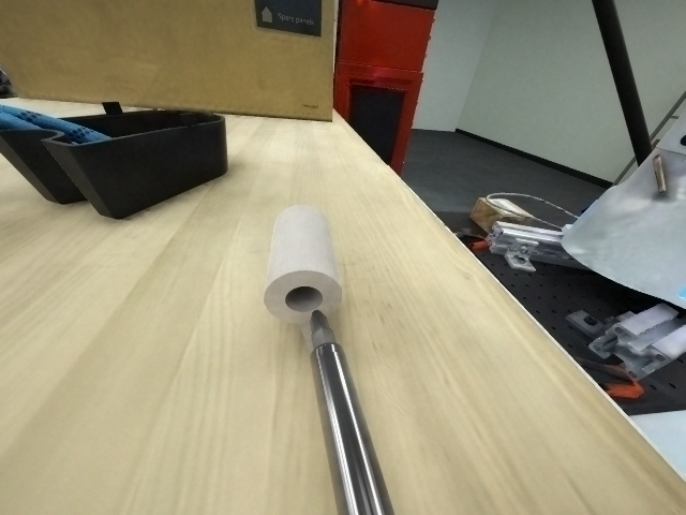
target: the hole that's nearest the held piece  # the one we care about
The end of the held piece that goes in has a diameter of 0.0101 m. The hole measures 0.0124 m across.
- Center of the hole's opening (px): (304, 299)
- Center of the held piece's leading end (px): (316, 312)
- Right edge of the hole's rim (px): (322, 298)
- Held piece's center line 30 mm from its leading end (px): (340, 411)
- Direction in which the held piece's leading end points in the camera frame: [-0.28, -0.61, 0.74]
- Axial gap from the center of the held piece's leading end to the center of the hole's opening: 4.0 mm
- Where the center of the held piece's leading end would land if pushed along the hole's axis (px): (315, 302)
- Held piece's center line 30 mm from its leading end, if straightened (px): (324, 413)
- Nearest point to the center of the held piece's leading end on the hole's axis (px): (304, 309)
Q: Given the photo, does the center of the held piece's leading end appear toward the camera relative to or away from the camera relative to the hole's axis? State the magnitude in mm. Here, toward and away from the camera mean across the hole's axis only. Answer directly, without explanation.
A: Away, 2.0 mm
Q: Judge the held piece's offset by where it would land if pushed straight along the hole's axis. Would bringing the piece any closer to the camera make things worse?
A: No
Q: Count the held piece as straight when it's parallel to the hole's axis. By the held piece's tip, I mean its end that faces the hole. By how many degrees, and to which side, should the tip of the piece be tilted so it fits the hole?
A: 7° to the right
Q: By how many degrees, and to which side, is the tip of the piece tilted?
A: 7° to the left
